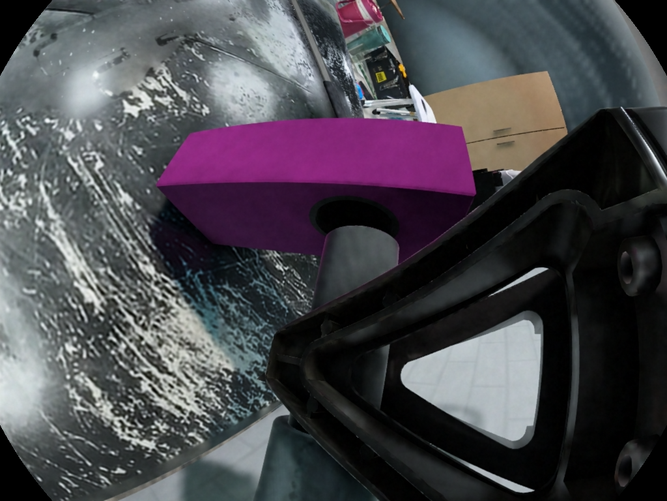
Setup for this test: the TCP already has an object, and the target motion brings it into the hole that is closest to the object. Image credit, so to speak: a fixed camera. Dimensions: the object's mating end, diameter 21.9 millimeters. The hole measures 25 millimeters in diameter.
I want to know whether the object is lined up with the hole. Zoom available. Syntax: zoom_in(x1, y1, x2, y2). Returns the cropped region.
zoom_in(200, 101, 600, 501)
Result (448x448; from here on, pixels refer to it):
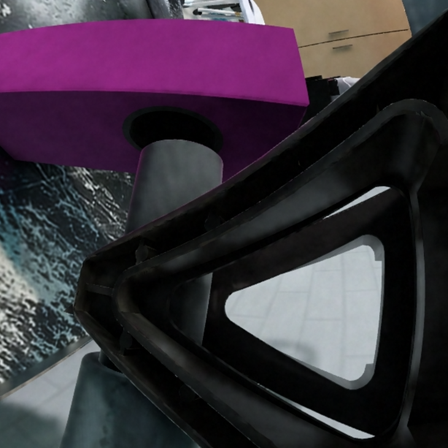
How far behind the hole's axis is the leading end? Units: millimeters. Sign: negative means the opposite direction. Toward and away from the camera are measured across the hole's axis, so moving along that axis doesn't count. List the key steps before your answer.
Leading end at (181, 160), hole at (172, 138)
Gap along the axis ≈ 7.8 mm
Pushed straight in, it lands at (185, 136)
Its miss has a component of 4.2 px toward the viewer
Scale that way ≈ 1.9 px/mm
Offset = 4.2 / 1.9 = 2.2 mm
Answer: -2.2
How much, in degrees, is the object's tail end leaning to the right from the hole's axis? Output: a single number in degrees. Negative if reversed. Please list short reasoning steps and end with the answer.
Leading end at (181, 160)
50 mm back along its center line: (148, 359)
If it were straight, that would be at (146, 359)
The difference has a component of 2.6 px to the right
At about 4.48 px/mm, that's 2.6 / 4.48 = 0.6 mm
Its tail end leans asin(0.6 / 50) = 1° that way, so its leading end points to the left
Answer: 1
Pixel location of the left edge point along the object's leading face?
(140, 154)
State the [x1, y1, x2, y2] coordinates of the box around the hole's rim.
[129, 110, 216, 159]
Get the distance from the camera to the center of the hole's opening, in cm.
8.3 cm
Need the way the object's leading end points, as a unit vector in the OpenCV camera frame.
[0.17, -0.89, 0.42]
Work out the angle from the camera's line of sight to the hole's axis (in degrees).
58
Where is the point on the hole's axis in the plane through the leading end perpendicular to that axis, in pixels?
(167, 162)
